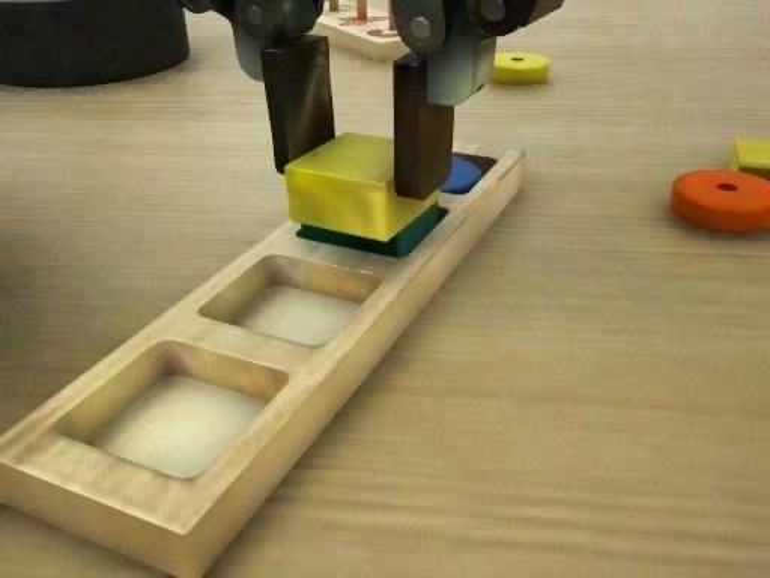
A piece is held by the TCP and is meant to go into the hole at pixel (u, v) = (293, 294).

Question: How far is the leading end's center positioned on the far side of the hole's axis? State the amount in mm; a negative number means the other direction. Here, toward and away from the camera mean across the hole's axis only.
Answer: 17.3
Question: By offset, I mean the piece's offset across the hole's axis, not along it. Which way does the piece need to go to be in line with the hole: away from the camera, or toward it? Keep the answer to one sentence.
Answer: It needs to go toward the camera.
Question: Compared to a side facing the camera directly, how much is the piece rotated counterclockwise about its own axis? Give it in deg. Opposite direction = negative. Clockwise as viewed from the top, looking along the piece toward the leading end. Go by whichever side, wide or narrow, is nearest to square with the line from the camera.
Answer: -31.9
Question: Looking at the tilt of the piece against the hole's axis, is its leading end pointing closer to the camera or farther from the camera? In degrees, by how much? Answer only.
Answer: 0.8 deg closer
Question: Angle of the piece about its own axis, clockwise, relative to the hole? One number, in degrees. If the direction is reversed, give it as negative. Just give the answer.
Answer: 3.9
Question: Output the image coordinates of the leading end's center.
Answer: (366, 210)
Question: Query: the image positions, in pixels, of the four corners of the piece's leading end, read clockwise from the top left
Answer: (288, 222), (348, 182), (440, 199), (386, 243)
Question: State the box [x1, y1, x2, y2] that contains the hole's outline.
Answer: [190, 251, 388, 348]
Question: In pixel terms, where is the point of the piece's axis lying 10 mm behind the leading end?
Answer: (364, 178)
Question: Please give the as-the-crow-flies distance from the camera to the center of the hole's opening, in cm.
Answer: 21.6 cm
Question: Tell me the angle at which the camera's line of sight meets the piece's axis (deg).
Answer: 66.2
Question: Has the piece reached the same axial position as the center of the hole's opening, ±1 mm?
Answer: no
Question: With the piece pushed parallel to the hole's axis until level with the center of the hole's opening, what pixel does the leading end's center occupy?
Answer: (368, 260)
